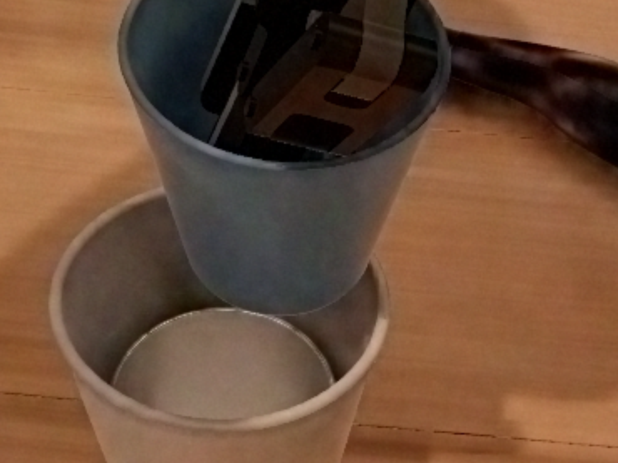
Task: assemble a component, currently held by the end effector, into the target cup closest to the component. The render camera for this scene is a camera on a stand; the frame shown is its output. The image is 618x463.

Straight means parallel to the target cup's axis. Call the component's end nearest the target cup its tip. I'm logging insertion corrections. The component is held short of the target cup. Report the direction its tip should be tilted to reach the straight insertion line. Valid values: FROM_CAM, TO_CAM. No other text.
TO_CAM

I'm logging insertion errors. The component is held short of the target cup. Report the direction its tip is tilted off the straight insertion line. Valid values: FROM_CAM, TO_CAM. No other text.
FROM_CAM

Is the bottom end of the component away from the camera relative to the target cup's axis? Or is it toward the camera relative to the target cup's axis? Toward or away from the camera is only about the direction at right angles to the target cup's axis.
Away

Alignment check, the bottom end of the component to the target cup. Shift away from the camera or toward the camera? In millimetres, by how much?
Toward, 12.8 mm

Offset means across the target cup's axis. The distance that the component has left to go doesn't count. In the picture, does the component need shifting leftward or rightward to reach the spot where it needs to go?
It needs shifting leftward.

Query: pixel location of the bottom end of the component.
(278, 247)

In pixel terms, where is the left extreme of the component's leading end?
(187, 246)

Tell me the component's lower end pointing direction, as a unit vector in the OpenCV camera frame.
[-0.10, 0.65, 0.75]

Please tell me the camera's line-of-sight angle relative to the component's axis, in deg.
39 degrees

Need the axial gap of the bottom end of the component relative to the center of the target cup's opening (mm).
6.5 mm

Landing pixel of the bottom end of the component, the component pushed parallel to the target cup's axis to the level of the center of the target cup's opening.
(277, 262)

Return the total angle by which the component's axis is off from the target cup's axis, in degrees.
3 degrees
